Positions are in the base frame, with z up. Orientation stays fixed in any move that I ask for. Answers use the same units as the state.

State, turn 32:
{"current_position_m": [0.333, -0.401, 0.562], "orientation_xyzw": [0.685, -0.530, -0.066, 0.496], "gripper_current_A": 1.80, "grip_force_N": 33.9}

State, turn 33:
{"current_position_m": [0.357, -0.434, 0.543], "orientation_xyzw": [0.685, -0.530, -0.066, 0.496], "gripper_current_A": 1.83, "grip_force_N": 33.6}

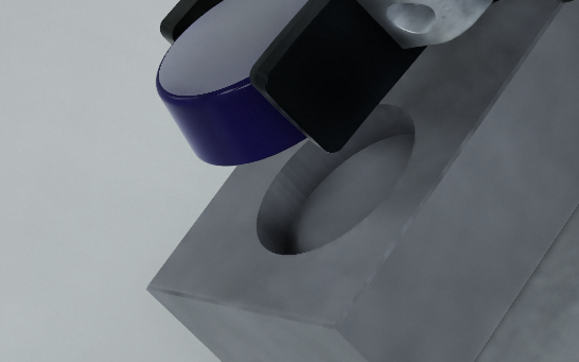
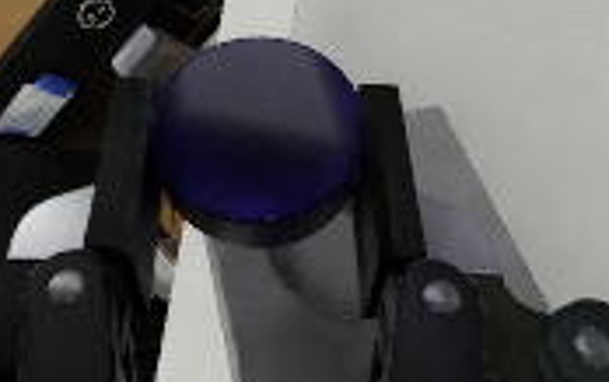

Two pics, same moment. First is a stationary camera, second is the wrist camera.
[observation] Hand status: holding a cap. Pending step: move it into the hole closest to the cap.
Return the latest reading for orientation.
[0.685, -0.530, -0.066, 0.496]

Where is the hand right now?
[0.357, -0.434, 0.543]

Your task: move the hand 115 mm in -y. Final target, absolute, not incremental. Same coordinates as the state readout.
[0.357, -0.549, 0.543]
